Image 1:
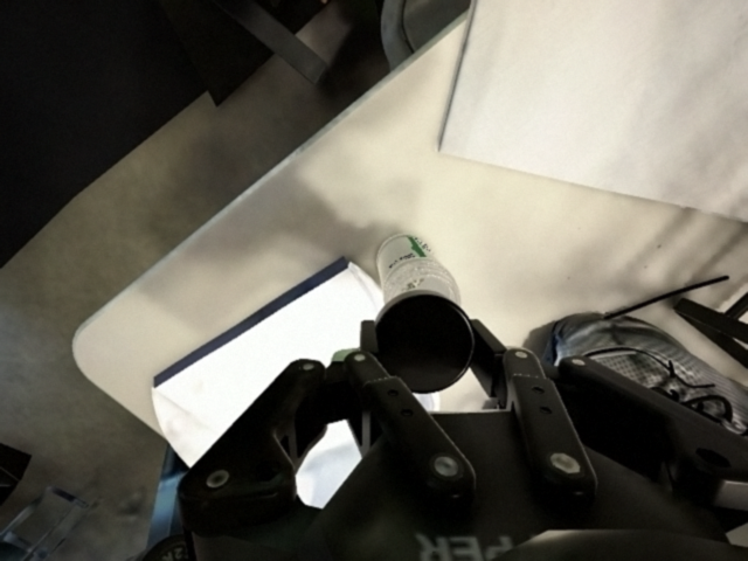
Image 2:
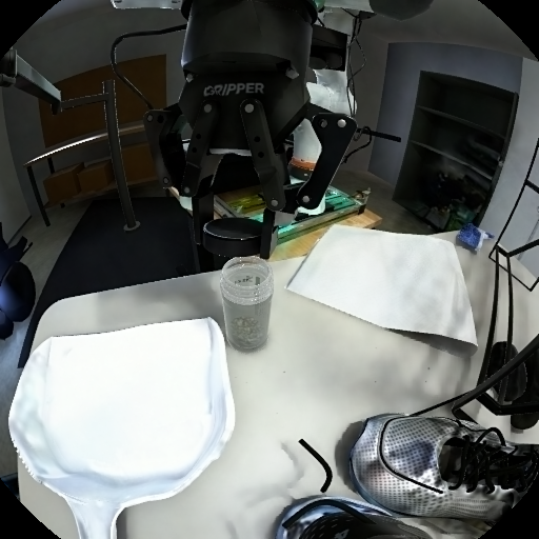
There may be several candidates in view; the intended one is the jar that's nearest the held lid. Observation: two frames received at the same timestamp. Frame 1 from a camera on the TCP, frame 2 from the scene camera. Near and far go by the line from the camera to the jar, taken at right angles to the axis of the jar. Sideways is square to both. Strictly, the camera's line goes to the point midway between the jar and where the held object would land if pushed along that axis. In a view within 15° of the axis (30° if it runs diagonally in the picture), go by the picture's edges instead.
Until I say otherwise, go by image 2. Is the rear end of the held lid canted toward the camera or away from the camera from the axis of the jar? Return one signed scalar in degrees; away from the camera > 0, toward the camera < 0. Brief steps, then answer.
Leading end at (235, 242)
10 mm back along its center line: (236, 230)
If it were straight, that would be at (235, 231)
The difference has a component of 1.3 px away from the camera
At about 0.7 px/mm, that's 1.3 / 0.7 = 1.9 mm
Its rear end leans asin(1.9 / 10) = 11° that way, so its leading end points toward the camera
Answer: 11
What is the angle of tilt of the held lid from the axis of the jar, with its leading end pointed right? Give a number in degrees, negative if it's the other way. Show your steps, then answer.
Leading end at (235, 242)
10 mm back along its center line: (236, 230)
If it were straight, that would be at (235, 231)
The difference has a component of 0.6 px right
At about 1.34 px/mm, that's 0.6 / 1.34 = 0.4 mm
Its rear end leans asin(0.4 / 10) = 2° that way, so its leading end points left
Answer: -2
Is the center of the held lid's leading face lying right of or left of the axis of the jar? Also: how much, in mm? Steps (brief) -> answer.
Leading end at (235, 242), jar at (247, 270)
Gap along the axis ≈ 28.2 mm
Pushed straight on, it lands at (236, 270)
Its miss has a component of 10.6 px left
Scale that way ≈ 1.19 px/mm
Offset = 10.6 / 1.19 = 8.9 mm
Answer: left, 8.9 mm
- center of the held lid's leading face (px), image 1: (420, 337)
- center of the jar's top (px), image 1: (425, 307)
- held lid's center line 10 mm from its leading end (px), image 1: (423, 343)
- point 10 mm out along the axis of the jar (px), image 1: (429, 315)
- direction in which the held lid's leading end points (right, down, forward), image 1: [-0.02, -0.16, 0.99]
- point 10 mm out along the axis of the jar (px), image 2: (247, 261)
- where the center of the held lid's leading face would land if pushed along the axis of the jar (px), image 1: (411, 312)
